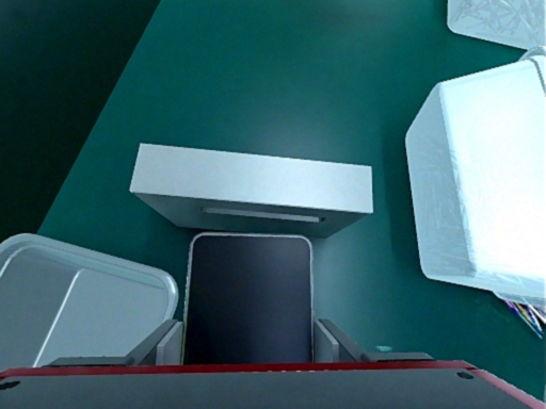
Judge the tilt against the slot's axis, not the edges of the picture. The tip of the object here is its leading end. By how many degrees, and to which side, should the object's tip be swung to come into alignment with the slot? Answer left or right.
3 degrees, right
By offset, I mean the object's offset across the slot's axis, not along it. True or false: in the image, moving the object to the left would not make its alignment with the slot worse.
False
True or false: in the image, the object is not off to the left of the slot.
False
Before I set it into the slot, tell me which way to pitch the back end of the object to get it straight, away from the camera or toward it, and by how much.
Toward the camera by 2°
